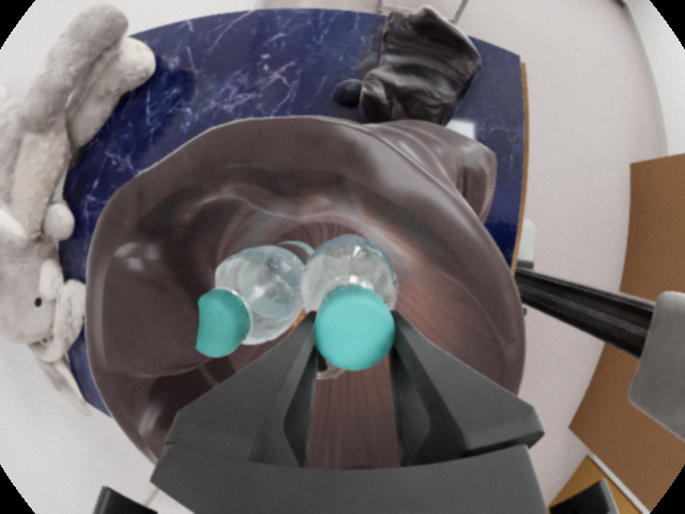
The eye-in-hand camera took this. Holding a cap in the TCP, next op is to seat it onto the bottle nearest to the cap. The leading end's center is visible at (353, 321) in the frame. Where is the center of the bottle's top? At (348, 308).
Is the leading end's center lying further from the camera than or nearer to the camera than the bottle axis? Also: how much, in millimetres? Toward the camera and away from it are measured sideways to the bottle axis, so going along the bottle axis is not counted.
1.5 mm further
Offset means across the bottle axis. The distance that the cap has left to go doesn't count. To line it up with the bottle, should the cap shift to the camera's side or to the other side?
the camera's side
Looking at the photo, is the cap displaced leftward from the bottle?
No
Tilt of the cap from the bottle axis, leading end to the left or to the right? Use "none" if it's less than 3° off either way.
none
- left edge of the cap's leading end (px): (316, 321)
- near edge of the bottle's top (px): (348, 274)
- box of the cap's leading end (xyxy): [316, 285, 390, 355]
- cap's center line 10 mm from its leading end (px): (354, 329)
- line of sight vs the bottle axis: 16°
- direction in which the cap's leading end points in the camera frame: [0.01, -0.08, 1.00]
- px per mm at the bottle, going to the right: 2.1
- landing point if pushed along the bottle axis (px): (353, 311)
